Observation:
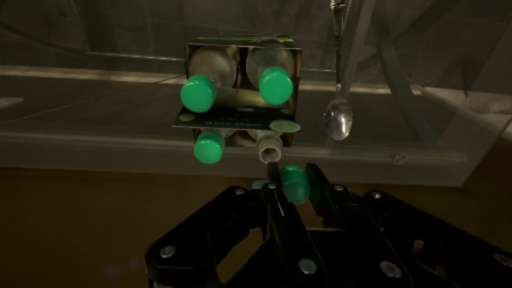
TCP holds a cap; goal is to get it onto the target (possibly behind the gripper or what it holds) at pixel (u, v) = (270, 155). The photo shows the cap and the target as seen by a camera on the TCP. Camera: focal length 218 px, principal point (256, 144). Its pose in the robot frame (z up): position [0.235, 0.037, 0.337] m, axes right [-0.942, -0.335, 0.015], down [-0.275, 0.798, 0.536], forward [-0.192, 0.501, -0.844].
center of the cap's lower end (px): (290, 177)
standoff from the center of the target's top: 32.3 mm
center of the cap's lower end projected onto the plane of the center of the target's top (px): (284, 153)
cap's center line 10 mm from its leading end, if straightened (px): (292, 186)
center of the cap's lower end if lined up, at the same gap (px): (272, 179)
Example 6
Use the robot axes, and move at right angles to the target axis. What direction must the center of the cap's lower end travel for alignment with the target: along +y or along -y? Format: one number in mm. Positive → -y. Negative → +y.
-5.9
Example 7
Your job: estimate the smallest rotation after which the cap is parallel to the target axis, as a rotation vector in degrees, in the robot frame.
[1, 0, 0]
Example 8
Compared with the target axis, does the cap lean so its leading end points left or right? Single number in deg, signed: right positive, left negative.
0.6
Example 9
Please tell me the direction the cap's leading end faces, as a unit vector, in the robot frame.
[0.00, -0.02, -1.00]
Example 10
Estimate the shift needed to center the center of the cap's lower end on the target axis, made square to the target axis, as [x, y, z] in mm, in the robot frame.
[12.0, 5.9, 0.0]
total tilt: 1.1°
